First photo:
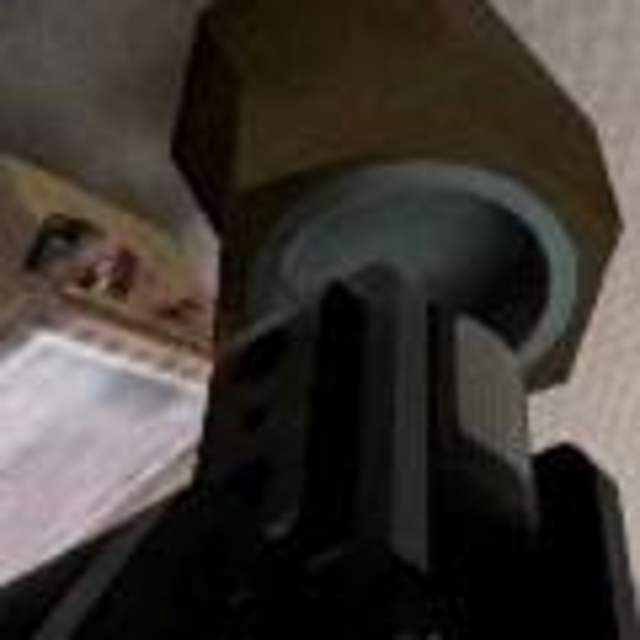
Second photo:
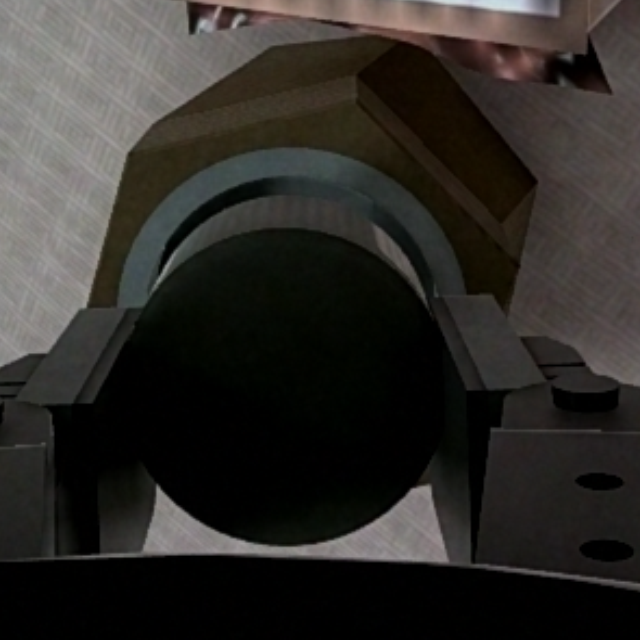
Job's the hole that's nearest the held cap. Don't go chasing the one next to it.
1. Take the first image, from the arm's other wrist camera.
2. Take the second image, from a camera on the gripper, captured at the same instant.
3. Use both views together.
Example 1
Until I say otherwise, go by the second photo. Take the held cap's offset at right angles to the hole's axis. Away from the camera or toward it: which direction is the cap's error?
Toward the camera.
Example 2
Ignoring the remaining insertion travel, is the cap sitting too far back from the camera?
No.
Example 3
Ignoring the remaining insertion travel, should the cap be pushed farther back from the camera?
Yes.
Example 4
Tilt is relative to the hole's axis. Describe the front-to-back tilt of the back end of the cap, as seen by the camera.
Leaning toward the camera
